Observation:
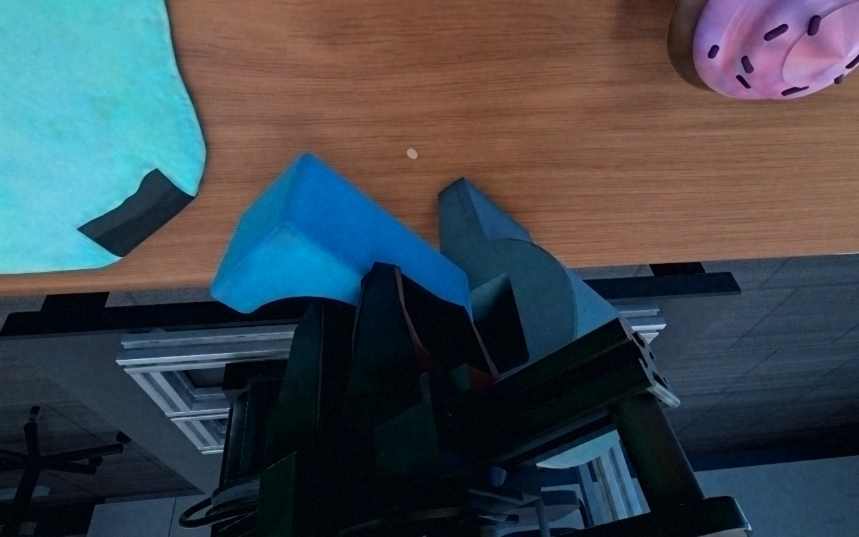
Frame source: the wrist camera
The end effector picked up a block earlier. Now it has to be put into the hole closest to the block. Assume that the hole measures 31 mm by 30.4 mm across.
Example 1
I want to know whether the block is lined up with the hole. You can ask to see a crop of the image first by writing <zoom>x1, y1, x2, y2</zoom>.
<zoom>180, 47, 670, 537</zoom>
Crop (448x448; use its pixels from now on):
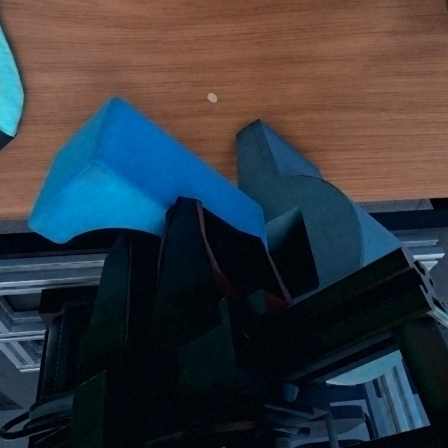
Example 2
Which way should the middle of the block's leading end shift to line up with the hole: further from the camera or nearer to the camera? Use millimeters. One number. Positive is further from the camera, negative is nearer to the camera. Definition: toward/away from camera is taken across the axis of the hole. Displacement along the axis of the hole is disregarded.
-0.1
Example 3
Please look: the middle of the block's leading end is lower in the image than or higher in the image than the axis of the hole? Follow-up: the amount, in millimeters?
Lower, 6.0 mm
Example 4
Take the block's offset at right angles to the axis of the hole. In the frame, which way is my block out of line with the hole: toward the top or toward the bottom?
bottom
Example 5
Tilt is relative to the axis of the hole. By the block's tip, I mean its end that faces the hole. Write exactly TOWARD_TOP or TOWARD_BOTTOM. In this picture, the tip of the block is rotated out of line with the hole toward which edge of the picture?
TOWARD_BOTTOM
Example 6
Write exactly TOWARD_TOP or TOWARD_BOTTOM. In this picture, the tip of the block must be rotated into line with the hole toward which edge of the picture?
TOWARD_TOP
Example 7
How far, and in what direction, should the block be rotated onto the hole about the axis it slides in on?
5 degrees clockwise
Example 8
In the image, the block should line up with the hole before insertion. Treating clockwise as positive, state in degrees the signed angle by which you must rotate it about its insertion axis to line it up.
+5°
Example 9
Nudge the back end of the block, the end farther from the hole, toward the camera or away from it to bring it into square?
Toward the camera
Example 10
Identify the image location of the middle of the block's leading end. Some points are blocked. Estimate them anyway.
(233, 263)
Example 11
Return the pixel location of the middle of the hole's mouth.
(271, 262)
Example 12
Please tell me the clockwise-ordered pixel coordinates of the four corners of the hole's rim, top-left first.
(232, 241), (299, 204), (320, 287), (243, 320)
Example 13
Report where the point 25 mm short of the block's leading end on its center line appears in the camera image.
(175, 222)
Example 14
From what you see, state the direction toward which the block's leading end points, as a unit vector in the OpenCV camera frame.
[0.67, 0.54, 0.51]
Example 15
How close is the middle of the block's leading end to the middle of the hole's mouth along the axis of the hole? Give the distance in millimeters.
15.8 mm
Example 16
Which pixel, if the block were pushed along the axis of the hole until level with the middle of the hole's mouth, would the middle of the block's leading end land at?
(263, 277)
